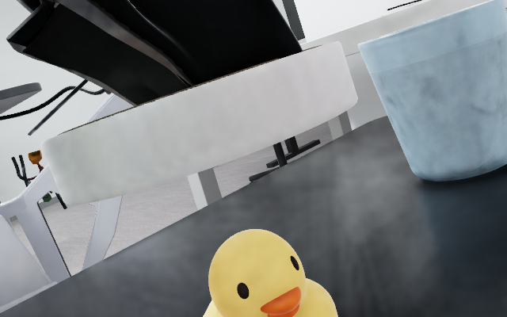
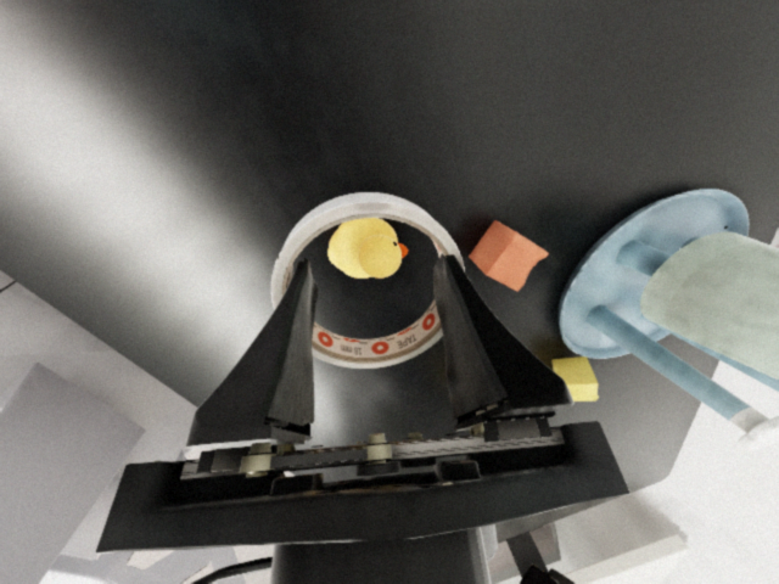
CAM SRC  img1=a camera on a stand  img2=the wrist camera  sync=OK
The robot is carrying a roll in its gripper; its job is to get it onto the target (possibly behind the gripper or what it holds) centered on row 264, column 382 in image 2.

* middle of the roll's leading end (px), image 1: (213, 148)
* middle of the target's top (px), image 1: (242, 235)
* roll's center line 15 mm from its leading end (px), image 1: (196, 100)
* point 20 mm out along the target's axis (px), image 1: (220, 170)
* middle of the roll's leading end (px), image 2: (370, 282)
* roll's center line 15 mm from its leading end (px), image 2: (373, 297)
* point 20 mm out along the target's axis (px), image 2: (387, 280)
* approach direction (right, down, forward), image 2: [-0.17, -0.50, 0.85]
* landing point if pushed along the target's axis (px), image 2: (365, 262)
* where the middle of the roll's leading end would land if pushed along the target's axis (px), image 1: (240, 226)

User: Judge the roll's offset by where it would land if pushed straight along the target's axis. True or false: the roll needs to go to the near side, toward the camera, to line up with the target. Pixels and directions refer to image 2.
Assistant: False

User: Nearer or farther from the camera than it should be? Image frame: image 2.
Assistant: nearer

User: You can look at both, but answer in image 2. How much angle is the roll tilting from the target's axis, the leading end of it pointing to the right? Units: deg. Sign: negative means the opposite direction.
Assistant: 1
